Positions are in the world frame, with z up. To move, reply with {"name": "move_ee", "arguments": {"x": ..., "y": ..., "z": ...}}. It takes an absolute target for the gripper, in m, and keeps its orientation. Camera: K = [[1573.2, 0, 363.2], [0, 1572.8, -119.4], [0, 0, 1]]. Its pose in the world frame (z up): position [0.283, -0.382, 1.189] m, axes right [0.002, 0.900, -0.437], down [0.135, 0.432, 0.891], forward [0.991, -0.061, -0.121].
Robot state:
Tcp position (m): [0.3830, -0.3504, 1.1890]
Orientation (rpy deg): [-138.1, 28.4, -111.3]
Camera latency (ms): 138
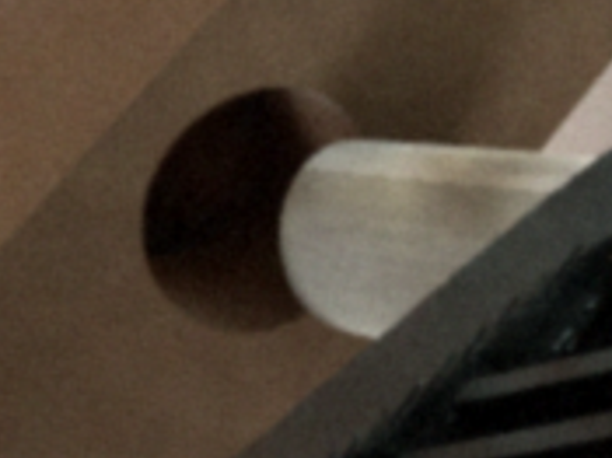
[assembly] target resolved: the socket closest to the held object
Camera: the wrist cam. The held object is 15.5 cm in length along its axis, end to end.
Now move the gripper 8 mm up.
{"name": "move_ee", "arguments": {"x": 0.3830, "y": -0.3504, "z": 1.1970}}

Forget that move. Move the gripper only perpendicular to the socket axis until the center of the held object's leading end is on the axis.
{"name": "move_ee", "arguments": {"x": 0.3787, "y": -0.3560, "z": 1.1907}}
